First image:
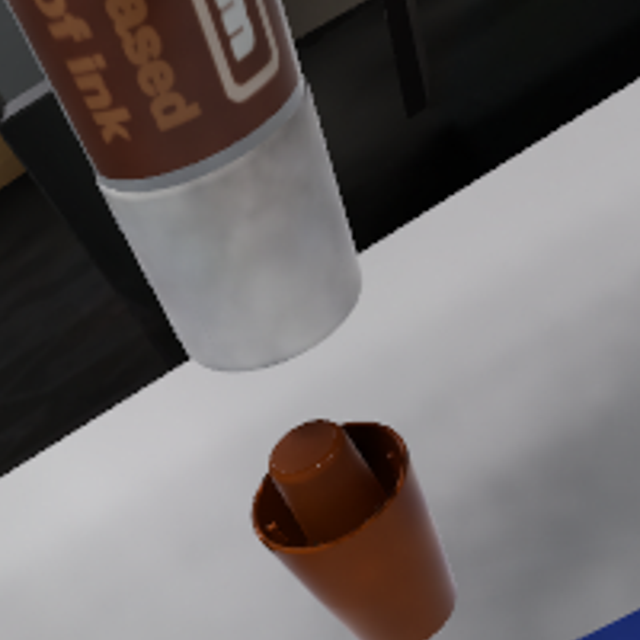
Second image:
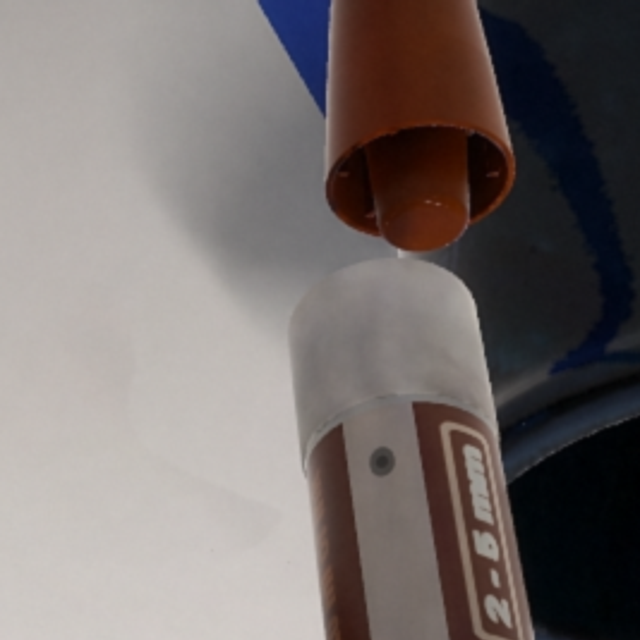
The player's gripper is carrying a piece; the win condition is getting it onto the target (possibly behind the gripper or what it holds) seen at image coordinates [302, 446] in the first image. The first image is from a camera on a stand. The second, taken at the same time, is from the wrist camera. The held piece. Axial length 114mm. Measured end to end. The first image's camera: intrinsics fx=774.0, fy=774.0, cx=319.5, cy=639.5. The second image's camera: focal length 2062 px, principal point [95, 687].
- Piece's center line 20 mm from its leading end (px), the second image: [405, 489]
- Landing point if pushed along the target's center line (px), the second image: [371, 219]
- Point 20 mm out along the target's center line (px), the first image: [195, 274]
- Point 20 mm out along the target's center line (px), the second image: [442, 403]

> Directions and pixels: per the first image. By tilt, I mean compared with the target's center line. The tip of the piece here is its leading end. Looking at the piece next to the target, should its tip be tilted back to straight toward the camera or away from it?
Its tip should be tilted back toward the camera.

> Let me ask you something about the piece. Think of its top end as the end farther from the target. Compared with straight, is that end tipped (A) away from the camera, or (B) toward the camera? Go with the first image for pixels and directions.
B
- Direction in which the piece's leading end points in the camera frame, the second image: [-0.04, -0.84, 0.54]
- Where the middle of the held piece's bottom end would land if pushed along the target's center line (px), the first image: [325, 406]
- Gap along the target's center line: 12.0 mm

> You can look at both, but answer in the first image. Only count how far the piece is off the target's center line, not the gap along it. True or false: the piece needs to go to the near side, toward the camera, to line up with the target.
True

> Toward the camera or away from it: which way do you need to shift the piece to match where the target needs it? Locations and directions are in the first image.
Toward
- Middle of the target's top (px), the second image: [424, 229]
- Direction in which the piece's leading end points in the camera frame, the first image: [0.30, 0.53, 0.79]
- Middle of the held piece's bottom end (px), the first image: [271, 308]
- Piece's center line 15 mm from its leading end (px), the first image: [204, 142]
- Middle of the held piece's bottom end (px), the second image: [380, 323]

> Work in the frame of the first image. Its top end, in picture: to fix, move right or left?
left

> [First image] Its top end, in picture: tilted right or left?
right

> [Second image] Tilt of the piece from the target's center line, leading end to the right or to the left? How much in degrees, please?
Left, 3°

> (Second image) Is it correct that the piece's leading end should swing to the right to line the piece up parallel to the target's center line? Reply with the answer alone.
Yes
